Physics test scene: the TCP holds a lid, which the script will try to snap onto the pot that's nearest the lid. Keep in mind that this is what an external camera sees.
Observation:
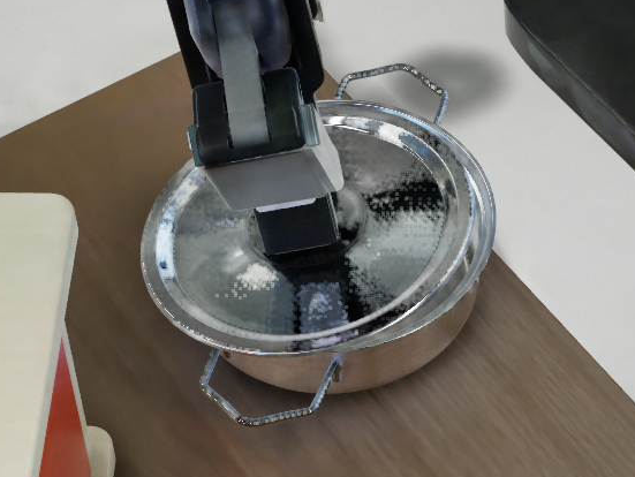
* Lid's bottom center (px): (308, 230)
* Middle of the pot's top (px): (328, 219)
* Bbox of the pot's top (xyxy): [161, 99, 495, 351]
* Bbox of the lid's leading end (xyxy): [143, 112, 476, 360]
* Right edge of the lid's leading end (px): (475, 200)
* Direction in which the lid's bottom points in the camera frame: [0.16, 0.70, 0.70]
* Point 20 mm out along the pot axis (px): (324, 174)
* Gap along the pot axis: 9.9 mm
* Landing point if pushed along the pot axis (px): (310, 252)
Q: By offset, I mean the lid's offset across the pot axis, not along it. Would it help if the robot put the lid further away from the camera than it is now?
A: Yes
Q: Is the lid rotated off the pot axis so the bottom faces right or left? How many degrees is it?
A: 7° right
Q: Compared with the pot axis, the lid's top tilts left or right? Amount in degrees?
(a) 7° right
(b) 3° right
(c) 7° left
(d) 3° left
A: c
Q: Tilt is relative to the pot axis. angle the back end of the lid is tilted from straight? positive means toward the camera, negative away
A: -3°
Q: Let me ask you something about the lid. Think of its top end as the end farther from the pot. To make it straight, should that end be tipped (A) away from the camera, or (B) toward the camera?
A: B
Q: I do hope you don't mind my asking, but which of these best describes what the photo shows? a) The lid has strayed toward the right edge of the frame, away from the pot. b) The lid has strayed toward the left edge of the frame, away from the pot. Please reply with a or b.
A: b
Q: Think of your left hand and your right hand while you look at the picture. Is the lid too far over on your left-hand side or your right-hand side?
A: It's too far over on the left-hand side.
